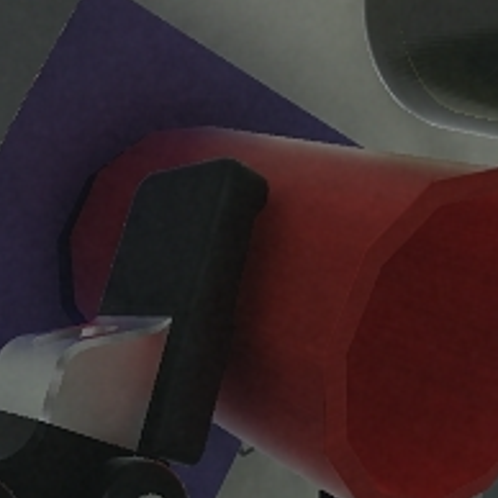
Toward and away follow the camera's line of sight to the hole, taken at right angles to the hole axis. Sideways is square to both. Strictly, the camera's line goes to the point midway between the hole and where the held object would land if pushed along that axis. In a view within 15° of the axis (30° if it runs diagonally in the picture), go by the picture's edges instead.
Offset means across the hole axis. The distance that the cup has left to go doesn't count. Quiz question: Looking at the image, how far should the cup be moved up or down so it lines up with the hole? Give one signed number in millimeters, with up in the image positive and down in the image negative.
-1.8 mm

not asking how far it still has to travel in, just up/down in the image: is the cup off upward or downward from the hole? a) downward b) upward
b

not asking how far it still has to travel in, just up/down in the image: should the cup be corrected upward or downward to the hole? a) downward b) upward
a

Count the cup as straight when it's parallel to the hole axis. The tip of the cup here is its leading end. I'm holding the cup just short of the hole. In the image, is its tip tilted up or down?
Down

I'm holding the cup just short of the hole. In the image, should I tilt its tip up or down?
Up
